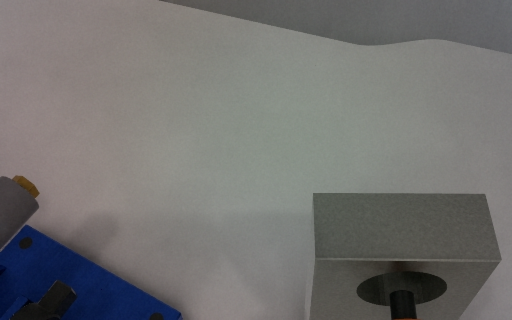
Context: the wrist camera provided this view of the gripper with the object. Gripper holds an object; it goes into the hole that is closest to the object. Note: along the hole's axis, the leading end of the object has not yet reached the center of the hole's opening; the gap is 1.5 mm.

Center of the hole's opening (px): [401, 290]
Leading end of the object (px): [401, 293]
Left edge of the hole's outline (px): [356, 293]
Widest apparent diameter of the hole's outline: 91 px
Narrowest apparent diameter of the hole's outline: 35 px
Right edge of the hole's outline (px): [447, 286]
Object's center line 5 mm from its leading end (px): [402, 307]
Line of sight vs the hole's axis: 67.7°
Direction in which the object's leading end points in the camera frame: [0.05, -0.83, 0.55]
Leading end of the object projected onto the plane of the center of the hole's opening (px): [401, 289]
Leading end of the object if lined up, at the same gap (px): [401, 293]
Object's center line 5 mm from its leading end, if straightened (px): [403, 306]
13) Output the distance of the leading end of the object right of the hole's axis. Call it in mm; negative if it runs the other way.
0.0
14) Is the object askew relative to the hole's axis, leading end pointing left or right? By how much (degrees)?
1.4° right
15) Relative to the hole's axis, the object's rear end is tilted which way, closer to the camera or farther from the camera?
Farther
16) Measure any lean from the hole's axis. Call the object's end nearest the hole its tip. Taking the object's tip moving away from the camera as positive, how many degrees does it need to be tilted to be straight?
2.4°
